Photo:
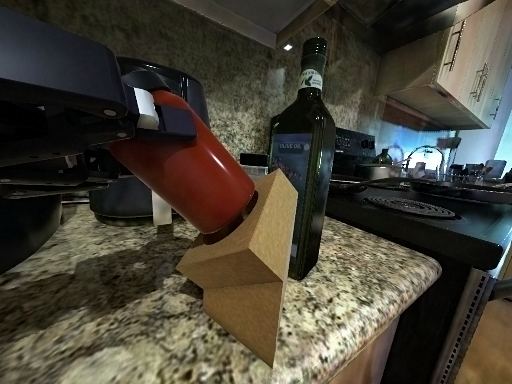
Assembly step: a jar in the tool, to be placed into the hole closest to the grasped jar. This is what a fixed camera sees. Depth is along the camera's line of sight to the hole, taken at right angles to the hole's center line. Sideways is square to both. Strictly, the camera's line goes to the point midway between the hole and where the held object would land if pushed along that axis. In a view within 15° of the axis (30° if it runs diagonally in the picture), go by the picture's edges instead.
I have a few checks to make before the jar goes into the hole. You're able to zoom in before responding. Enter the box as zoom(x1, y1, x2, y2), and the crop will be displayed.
zoom(120, 130, 310, 320)
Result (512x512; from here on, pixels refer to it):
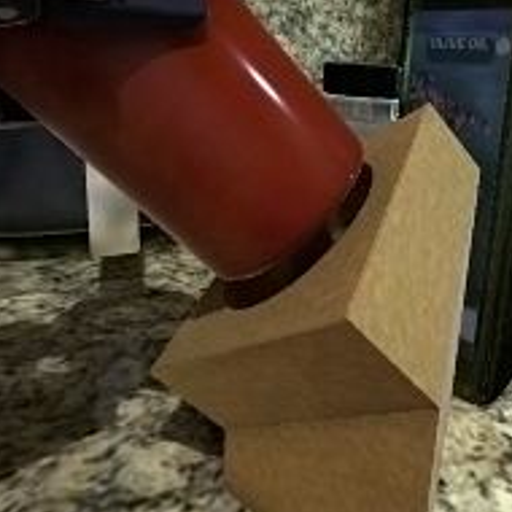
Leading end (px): (294, 209)
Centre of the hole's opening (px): (297, 228)
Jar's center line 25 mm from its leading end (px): (248, 161)
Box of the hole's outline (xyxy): [223, 162, 373, 309]
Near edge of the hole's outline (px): (322, 256)
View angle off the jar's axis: 72 degrees
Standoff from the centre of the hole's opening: 6 mm
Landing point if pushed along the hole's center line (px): (304, 219)
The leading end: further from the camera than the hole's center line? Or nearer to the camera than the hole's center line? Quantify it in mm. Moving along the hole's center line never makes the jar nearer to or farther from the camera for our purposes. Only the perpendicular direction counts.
Unclear from this view: probably between 8 mm nearer and 6 mm further. A closer look or another angle would help.
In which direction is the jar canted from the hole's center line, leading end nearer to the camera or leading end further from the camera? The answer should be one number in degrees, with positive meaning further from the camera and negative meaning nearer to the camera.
1
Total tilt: 1 degree
